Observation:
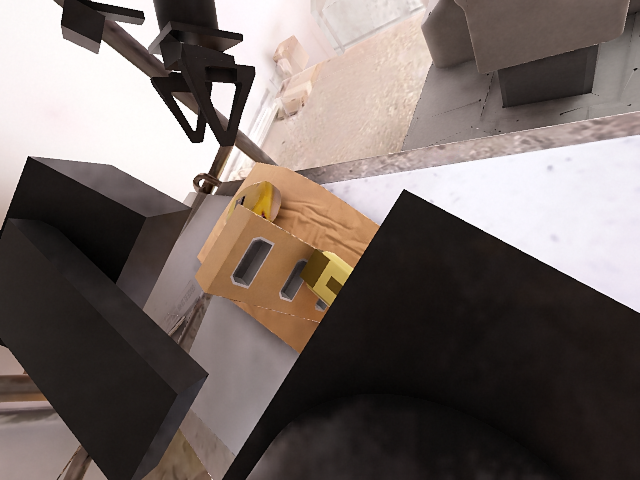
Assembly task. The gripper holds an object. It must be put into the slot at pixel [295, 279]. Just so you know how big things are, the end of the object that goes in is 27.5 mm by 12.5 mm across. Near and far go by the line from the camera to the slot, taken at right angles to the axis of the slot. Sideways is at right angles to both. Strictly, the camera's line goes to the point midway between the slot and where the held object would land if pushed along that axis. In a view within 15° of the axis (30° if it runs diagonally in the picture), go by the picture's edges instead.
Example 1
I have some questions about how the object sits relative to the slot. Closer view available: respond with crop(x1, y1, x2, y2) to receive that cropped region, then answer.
crop(240, 190, 380, 330)
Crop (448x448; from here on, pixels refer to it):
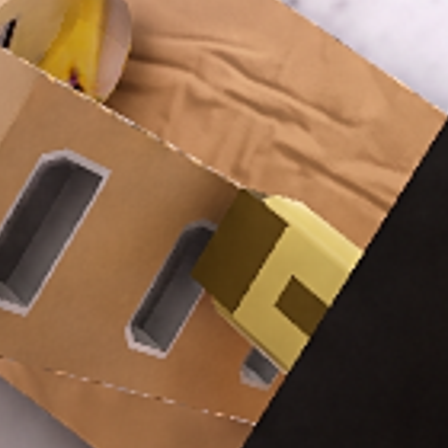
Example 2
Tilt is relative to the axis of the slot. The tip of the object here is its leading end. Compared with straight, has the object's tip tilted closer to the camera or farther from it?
Closer to the camera.
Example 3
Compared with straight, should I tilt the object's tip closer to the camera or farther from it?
Farther from the camera.
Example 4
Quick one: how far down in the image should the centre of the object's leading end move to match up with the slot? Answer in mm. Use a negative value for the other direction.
+16
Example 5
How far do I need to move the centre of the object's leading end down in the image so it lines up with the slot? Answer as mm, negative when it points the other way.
+16
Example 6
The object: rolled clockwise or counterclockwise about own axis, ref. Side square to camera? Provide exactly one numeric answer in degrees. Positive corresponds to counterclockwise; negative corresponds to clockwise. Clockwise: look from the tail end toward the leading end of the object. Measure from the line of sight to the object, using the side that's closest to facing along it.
+17
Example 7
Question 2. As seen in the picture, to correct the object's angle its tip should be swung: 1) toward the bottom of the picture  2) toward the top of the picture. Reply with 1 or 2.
1
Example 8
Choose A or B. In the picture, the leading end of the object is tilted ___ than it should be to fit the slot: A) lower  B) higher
B
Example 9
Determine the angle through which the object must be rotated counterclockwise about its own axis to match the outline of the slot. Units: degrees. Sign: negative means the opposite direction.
-7
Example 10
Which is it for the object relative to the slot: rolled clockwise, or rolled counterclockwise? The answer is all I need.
counterclockwise
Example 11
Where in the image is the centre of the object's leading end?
[233, 235]
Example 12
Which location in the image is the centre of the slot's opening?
[178, 287]
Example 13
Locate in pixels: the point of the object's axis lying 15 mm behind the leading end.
[279, 274]
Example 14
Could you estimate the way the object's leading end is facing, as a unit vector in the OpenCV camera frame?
[-0.63, -0.48, 0.61]
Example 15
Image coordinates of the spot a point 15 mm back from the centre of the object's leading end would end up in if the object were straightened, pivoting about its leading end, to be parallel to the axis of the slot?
[278, 264]
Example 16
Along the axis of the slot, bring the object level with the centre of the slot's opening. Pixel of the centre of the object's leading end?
[221, 227]
